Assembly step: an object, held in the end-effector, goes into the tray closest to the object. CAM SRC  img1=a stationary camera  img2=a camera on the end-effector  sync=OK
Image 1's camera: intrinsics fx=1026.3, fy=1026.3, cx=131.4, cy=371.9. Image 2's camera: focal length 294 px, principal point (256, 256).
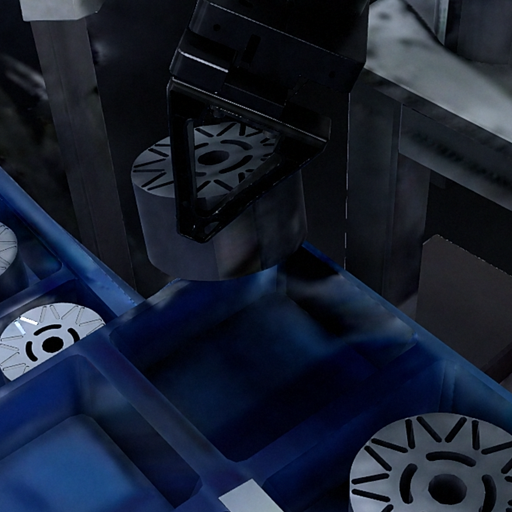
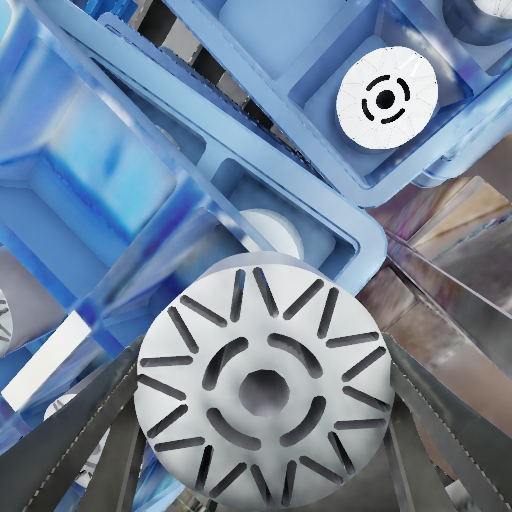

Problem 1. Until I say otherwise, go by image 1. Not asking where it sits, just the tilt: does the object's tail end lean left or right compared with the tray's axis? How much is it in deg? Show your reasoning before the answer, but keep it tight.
Leading end at (226, 237)
30 mm back along its center line: (217, 179)
If it were straight, that would be at (222, 187)
The difference has a component of 4.4 px left
At about 2.26 px/mm, that's 4.4 / 2.26 = 1.9 mm
Its tail end leans asin(1.9 / 30) = 4° that way, so its leading end points right
Final answer: 4 degrees left
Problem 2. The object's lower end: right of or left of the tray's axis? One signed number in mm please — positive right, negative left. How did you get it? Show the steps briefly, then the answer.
Leading end at (226, 237), tray at (259, 336)
Gap along the axis ≈ 29.4 mm
Pushed straight in, it lands at (230, 282)
Its miss has a component of 24.2 px left
Scale that way ≈ 2.13 px/mm
Offset = 24.2 / 2.13 = 11.4 mm
Final answer: -11.4
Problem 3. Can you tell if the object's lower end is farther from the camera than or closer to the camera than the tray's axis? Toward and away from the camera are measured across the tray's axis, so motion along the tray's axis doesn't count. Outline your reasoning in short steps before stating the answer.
Image 1: leading end at (226, 237), tray at (259, 336)
Image 2: leading end at (261, 338), tray at (212, 336)
Let g be the gap along the axis, d the offset away from image 1's camera, and s the offset to the right in image 1
s ≈ -11.4 mm
In image 1 it looks 46.8 mm out along the axis: 0.67 g + 0.74 d + 0.01 s = 46.8
In image 2 it looks -11.9 mm out along the axis: 0.56 g - 0.6 d + 0.57 s = -11.9
Solving: g = 29.6 mm, d = 36.6 mm
Final answer: Farther
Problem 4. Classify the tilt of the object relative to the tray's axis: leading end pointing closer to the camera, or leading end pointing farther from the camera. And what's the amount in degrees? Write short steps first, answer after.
Leading end at (226, 237)
30 mm back along its center line: (217, 179)
If it were straight, that would be at (222, 187)
The difference has a component of 10.1 px farther from the camera
At about 1.45 px/mm, that's 10.1 / 1.45 = 7.0 mm
Its tail end leans asin(7.0 / 30) = 13° that way, so its leading end points closer to the camera
Final answer: 13 degrees closer
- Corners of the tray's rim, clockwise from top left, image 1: (102, 335), (279, 228), (425, 338), (235, 468)
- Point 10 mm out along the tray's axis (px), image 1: (258, 322)
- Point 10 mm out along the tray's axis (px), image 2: (205, 344)
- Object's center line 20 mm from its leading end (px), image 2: (262, 360)
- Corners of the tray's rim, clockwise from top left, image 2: (201, 200), (350, 355), (221, 449), (97, 319)
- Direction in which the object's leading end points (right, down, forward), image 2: [0.00, -0.11, 0.99]
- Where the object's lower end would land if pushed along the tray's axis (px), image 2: (273, 311)
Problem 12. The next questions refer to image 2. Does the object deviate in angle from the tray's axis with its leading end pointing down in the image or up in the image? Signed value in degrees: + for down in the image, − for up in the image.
6
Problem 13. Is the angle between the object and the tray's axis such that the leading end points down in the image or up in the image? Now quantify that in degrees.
6 degrees down
